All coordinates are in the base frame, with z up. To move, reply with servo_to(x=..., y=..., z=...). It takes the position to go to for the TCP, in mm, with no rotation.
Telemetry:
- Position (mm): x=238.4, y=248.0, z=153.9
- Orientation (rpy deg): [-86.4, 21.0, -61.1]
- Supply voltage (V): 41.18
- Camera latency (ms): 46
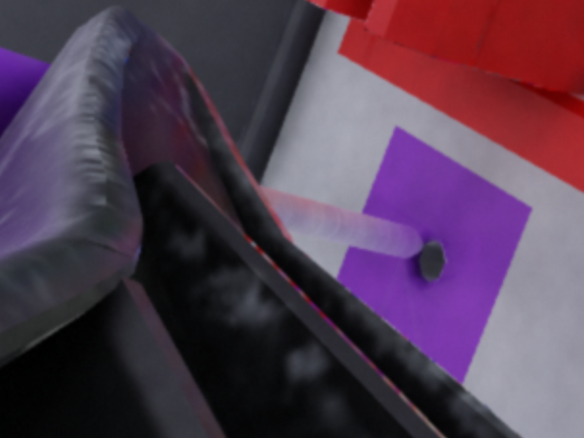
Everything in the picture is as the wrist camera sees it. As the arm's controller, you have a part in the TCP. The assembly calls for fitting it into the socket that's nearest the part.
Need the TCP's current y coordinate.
248.0
